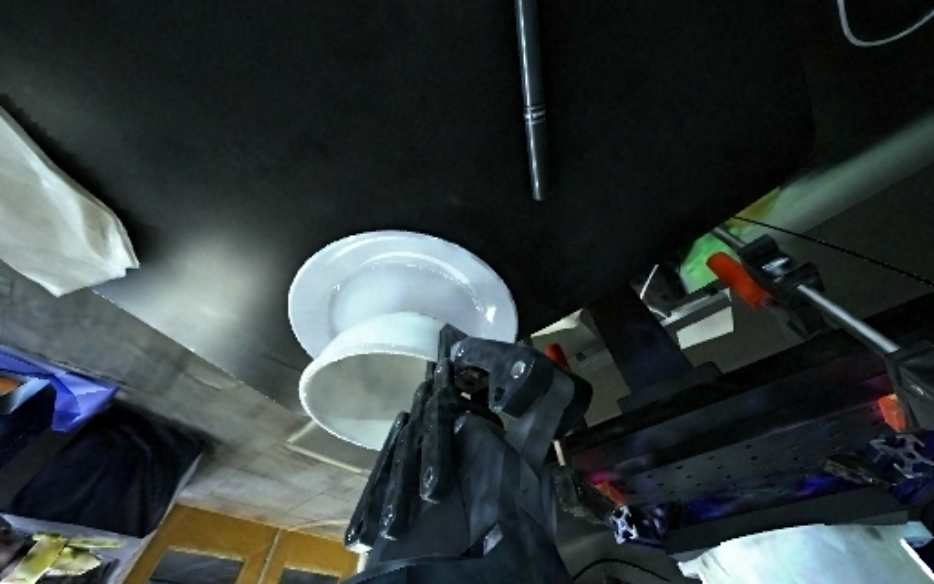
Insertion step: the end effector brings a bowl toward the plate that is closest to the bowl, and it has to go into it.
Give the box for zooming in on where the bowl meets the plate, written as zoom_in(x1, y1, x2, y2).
zoom_in(230, 100, 610, 480)
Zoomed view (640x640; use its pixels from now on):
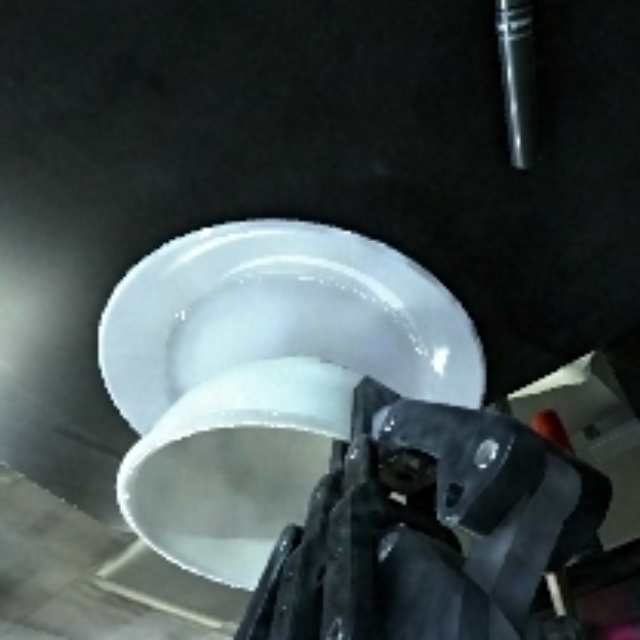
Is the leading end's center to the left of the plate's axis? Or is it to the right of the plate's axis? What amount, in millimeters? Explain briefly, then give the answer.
Leading end at (309, 408), plate at (298, 394)
Gap along the axis ≈ 5.9 mm
Pushed straight in, it lands at (311, 399)
Its miss has a component of 13.5 px to the right
Scale that way ≈ 1.98 px/mm
Offset = 13.5 / 1.98 = 6.8 mm
=> 6.8 mm right
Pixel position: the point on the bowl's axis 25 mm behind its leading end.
(301, 448)
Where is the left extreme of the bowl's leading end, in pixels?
(237, 395)
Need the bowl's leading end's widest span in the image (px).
145
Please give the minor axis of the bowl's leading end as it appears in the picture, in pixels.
96
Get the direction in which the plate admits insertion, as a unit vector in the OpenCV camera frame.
[-0.02, -0.61, 0.79]
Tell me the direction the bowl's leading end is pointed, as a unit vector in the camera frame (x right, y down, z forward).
[0.02, -0.62, 0.79]
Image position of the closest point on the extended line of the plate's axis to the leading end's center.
(296, 402)
